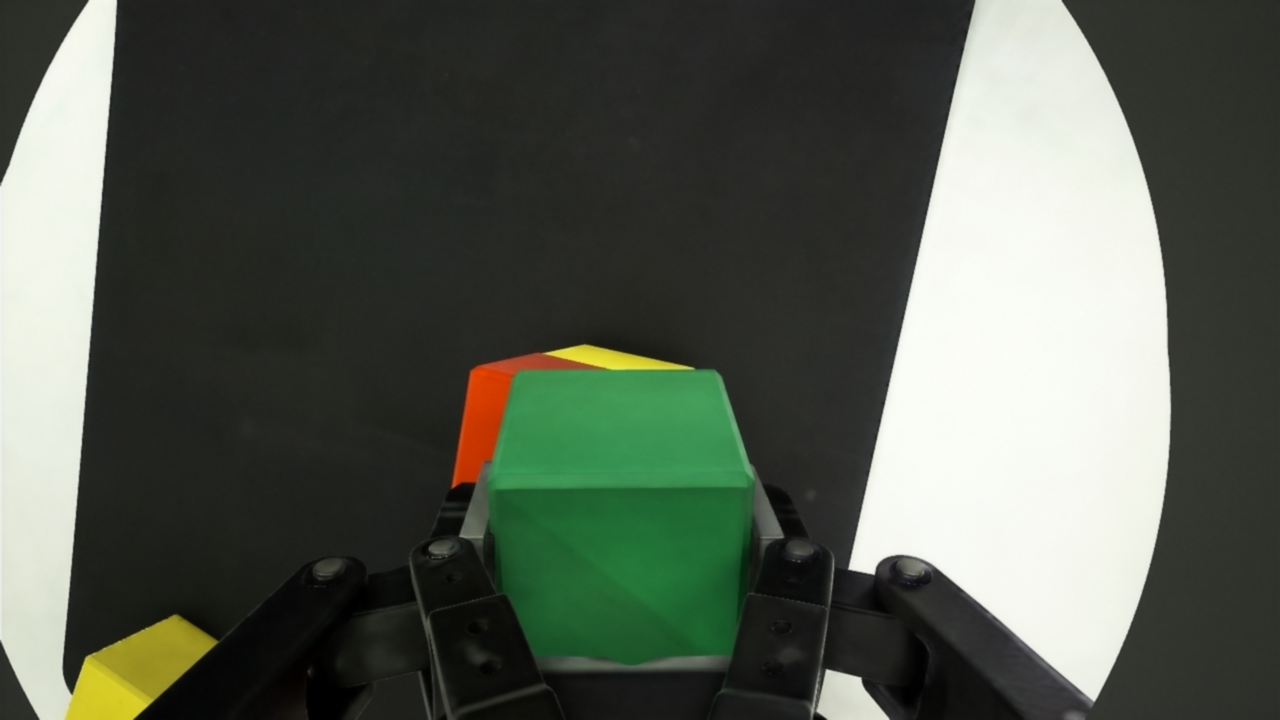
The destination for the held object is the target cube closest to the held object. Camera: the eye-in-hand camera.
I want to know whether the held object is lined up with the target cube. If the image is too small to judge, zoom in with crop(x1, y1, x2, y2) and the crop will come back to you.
crop(380, 60, 1020, 700)
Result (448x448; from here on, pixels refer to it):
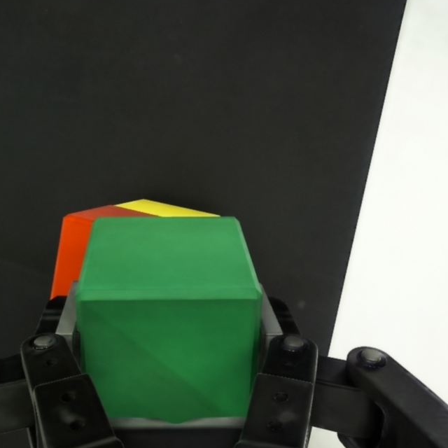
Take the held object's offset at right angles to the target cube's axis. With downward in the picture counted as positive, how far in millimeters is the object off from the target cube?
-9.1 mm
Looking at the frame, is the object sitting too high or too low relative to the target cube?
Too high
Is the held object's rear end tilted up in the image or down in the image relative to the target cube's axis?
Down
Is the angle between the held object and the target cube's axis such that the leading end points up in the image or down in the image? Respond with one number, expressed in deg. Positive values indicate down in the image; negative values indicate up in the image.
-19
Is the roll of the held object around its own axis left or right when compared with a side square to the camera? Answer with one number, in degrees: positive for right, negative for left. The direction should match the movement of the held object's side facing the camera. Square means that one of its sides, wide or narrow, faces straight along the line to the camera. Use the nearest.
+2
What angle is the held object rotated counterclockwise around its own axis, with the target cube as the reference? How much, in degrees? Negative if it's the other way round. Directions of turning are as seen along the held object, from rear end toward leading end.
+8
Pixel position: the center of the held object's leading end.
(166, 277)
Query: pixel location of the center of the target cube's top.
(107, 286)
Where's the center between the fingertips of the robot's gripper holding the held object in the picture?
(166, 301)
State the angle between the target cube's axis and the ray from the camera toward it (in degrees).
26 deg
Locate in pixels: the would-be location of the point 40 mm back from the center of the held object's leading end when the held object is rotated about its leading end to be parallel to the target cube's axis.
(127, 305)
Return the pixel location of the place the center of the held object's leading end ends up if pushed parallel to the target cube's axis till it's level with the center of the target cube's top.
(178, 268)
